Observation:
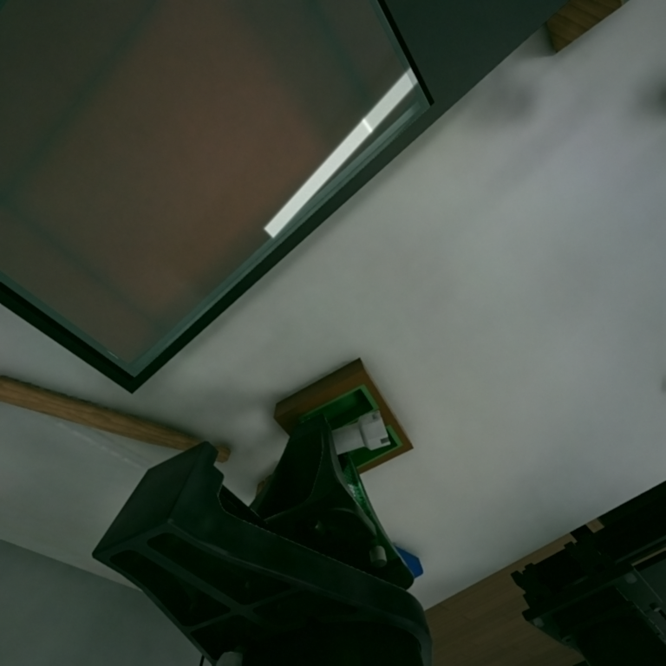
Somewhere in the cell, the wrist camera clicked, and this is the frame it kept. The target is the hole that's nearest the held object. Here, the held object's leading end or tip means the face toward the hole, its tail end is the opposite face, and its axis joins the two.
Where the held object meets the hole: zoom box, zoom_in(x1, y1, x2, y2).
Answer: zoom_in(250, 350, 410, 510)
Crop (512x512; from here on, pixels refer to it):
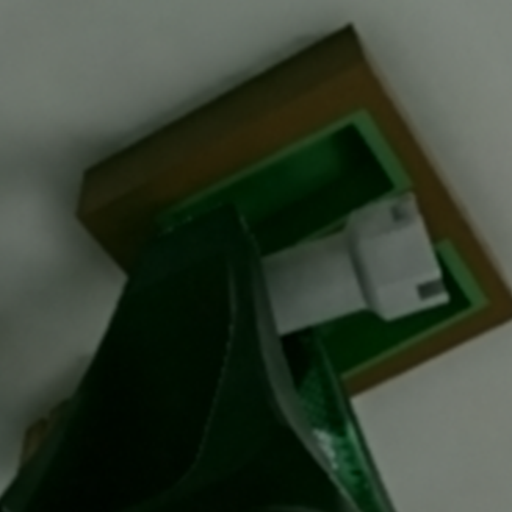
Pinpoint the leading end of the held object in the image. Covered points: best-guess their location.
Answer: (311, 238)
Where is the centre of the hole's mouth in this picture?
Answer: (285, 202)
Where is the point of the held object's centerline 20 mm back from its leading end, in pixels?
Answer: (326, 317)
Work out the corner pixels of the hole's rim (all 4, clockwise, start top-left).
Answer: (171, 215), (350, 118), (398, 190), (224, 281)
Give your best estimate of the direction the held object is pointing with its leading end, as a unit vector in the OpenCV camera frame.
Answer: [-0.09, -0.39, 0.92]
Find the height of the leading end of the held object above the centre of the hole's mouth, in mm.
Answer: 15.1 mm
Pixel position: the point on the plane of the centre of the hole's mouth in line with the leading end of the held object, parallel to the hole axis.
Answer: (302, 191)
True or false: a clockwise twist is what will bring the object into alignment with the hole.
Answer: False
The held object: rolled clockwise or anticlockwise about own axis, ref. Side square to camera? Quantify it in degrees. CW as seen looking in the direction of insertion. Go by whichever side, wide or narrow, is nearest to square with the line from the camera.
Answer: anticlockwise, 8°
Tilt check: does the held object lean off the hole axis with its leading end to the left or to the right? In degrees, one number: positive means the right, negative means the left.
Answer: 0
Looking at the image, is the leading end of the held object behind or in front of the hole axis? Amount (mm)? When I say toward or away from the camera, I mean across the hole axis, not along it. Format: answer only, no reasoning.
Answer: in front, 2.4 mm
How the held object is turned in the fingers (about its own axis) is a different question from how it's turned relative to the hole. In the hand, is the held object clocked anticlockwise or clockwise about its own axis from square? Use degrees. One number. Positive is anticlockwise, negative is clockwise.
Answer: -10
